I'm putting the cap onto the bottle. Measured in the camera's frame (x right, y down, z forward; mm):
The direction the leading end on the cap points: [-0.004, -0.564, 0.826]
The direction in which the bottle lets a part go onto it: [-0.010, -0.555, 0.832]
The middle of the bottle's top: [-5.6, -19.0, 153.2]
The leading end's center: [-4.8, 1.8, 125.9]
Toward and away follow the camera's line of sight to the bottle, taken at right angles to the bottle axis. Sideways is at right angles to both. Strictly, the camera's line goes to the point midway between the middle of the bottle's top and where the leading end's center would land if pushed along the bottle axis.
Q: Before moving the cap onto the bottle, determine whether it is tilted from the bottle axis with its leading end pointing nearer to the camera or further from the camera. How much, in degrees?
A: Nearer, 1°

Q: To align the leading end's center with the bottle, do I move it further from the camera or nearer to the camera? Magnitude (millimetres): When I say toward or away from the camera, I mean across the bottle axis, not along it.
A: Nearer, 2.1 mm

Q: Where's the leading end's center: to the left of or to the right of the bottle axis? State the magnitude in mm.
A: Right, 0.6 mm
